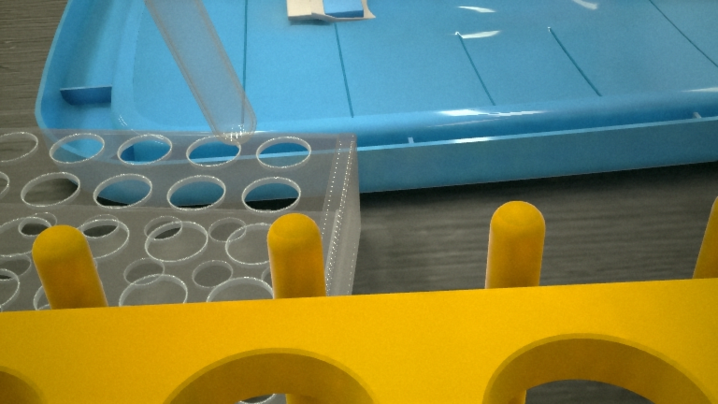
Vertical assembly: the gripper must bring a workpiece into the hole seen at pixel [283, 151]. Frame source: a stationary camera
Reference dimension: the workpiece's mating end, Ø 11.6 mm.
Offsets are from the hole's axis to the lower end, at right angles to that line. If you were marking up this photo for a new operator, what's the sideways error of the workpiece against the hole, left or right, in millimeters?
Left, 10.2 mm
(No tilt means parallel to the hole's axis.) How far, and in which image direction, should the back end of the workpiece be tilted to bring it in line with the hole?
16° to the right
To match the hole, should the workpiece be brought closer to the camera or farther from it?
Farther
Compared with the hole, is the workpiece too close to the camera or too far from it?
Too close
